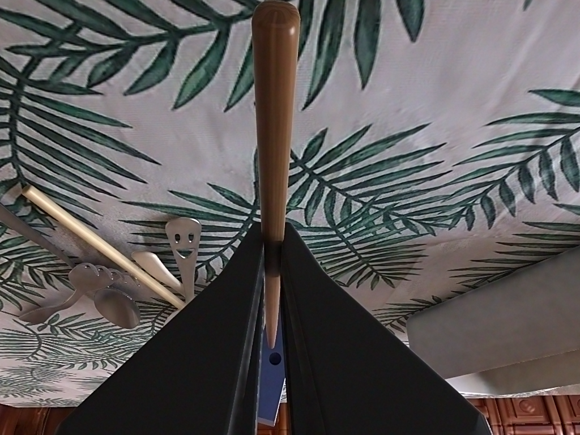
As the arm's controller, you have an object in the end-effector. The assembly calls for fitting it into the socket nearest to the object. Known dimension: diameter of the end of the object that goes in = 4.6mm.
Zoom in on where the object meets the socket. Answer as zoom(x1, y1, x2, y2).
zoom(220, 300, 320, 400)
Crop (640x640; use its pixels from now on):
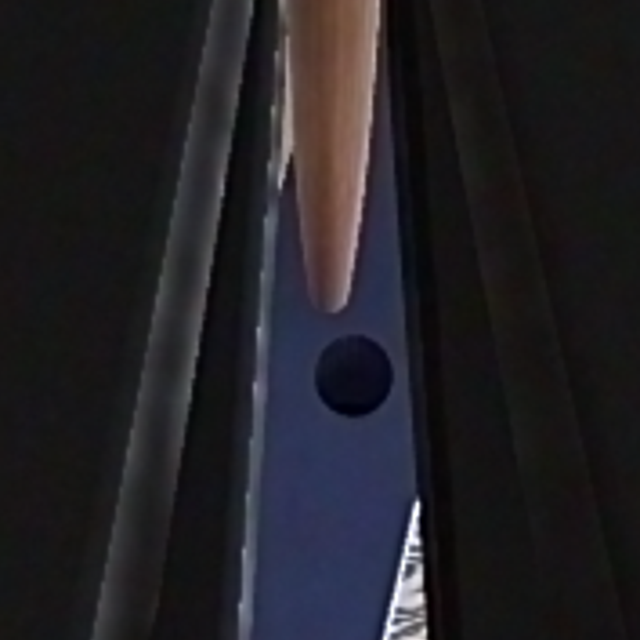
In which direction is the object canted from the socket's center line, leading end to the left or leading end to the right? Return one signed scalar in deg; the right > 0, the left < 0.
0
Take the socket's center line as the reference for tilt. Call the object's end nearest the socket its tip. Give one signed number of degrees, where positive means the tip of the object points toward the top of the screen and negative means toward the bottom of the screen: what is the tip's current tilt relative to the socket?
5
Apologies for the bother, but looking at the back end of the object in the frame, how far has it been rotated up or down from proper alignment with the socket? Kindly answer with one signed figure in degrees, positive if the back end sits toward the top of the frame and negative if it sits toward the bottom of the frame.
-5°
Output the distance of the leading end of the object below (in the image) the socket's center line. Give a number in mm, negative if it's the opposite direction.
-6
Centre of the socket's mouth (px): (353, 375)
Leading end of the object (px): (328, 294)
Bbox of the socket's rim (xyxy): [314, 335, 393, 417]
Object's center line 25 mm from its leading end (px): (329, 243)
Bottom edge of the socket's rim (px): (352, 417)
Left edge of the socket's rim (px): (313, 375)
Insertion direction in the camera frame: [-0.05, 0.53, 0.85]
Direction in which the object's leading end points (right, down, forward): [-0.04, 0.46, 0.89]
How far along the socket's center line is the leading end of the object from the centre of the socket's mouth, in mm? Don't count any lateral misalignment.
Can't tell exactly from nearly end-on: about 0 to 9 mm. A look from the side would help.
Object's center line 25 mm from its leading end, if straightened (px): (331, 219)
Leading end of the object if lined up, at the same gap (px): (354, 363)
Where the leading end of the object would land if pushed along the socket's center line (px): (328, 308)
